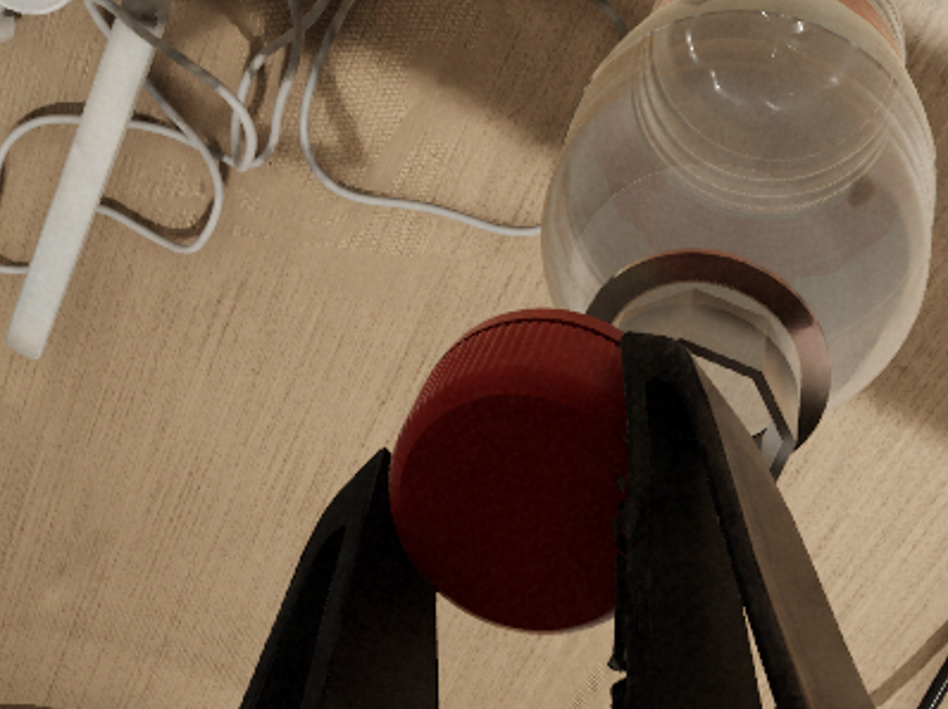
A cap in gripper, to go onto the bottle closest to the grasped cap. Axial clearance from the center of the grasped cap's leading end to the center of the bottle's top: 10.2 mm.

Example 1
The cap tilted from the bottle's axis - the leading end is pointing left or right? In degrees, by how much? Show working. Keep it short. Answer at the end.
Leading end at [552, 434]
10 mm back along its center line: [536, 479]
If it were straight, that would be at [531, 486]
The difference has a component of 3.1 px right
At about 9.53 px/mm, that's 3.1 / 9.53 = 0.3 mm
Its tail end leans asin(0.3 / 10) = 2° that way, so its leading end points left
So: left, 2°

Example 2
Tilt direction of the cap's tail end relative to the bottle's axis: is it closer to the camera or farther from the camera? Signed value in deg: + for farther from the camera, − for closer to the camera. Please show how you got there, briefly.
If it were straight, the cap would be seen about 36° from end-on
It's seen about 29° from end-on
Its tail end leans 36 - 29 = 7° closer to the camera, so its leading end points farther from the camera
So: -7

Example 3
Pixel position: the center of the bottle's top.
[685, 434]

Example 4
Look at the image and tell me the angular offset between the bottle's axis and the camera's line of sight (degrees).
34°
